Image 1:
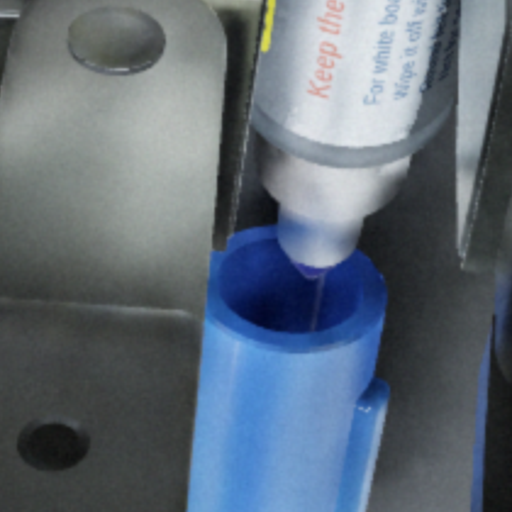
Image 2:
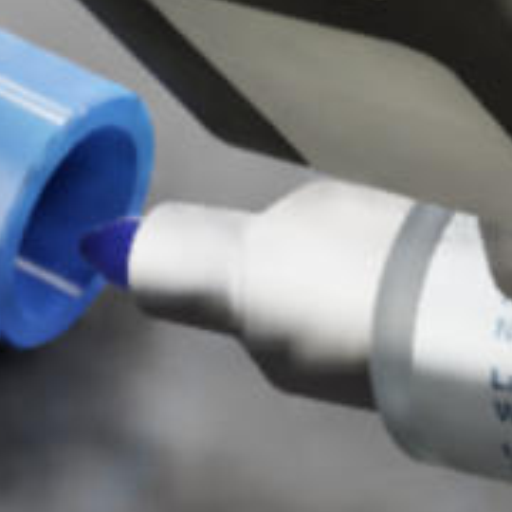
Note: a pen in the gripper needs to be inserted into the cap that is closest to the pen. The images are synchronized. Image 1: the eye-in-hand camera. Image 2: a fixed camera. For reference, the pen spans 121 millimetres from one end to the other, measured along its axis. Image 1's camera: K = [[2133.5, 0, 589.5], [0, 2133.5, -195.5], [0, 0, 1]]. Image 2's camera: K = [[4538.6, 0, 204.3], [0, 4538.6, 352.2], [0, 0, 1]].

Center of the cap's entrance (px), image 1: [290, 284]
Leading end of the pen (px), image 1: [310, 272]
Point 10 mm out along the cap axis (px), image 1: [305, 193]
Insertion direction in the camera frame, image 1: [-0.19, 0.89, 0.42]
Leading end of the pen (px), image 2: [82, 244]
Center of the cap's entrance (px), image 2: [76, 222]
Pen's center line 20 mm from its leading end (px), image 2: [349, 294]
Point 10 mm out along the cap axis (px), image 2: [209, 286]
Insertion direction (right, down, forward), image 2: [-0.83, -0.41, 0.39]
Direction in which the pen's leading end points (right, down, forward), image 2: [-0.81, -0.16, 0.57]
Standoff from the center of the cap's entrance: 1.6 mm
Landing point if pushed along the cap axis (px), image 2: [61, 234]
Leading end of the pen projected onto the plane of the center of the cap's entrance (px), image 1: [308, 287]
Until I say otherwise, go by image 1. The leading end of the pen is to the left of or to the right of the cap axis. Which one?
Right
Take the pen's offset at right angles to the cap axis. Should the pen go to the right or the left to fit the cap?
It should go to the left.
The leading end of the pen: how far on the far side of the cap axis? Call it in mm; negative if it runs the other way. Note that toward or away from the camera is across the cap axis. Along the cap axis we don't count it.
-0.1
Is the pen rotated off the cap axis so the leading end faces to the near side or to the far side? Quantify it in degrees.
18 degrees to the far side
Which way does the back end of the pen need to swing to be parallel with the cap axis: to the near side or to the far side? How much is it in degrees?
18 degrees to the far side
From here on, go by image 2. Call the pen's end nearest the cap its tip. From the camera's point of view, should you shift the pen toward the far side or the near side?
The far side
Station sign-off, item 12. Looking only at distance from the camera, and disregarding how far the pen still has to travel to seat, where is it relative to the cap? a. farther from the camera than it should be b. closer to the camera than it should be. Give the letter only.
b
